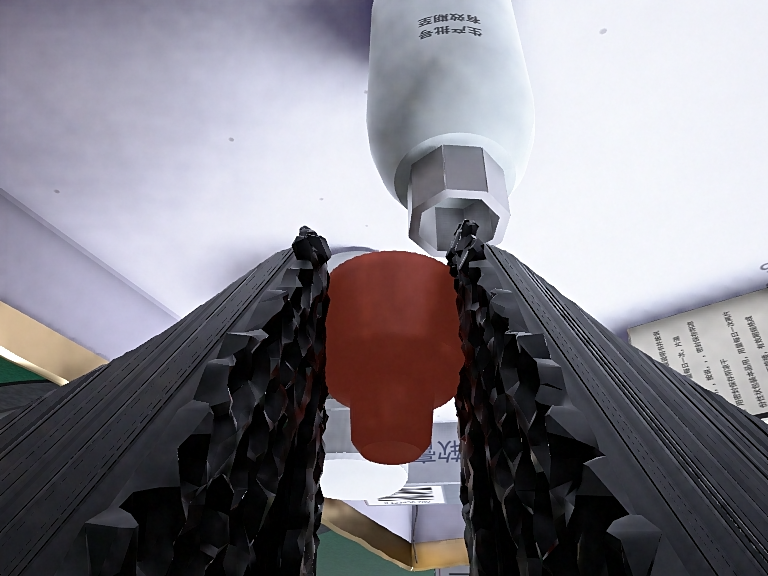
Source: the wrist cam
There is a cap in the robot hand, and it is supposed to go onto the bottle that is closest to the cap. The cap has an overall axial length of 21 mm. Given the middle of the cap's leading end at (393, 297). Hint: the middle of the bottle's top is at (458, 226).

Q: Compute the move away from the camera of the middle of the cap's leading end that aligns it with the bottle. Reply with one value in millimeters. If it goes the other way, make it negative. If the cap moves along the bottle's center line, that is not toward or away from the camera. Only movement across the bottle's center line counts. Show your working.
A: Leading end at (393, 297), bottle at (458, 226)
Gap along the axis ≈ 11.4 mm
Pushed straight on, it lands at (394, 233)
Its miss has a component of 5.2 px further from the camera
Scale that way ≈ 4.97 px/mm
Offset = 5.2 / 4.97 = 1.0 mm
Answer: -1.0
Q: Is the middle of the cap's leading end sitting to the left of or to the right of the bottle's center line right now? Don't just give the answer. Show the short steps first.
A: Leading end at (393, 297), bottle at (458, 226)
Gap along the axis ≈ 11.4 mm
Pushed straight on, it lands at (394, 233)
Its miss has a component of 63.6 px to the left
Scale that way ≈ 7.15 px/mm
Offset = 63.6 / 7.15 = 8.9 mm
Answer: left
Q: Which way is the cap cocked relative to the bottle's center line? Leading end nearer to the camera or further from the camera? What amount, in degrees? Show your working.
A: If it were straight, the cap would be seen about 52° from end-on
It's seen about 53° from end-on
Its back end leans 53 - 52 = 1° further from the camera, so its leading end points nearer to the camera
Answer: nearer, 1 degree
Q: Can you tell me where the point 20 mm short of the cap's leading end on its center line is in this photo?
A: (391, 444)
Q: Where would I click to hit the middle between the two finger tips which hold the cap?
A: (394, 279)
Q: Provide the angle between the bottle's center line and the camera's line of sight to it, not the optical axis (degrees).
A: 46 degrees
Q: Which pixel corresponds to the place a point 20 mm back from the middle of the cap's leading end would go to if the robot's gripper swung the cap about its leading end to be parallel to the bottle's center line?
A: (390, 443)
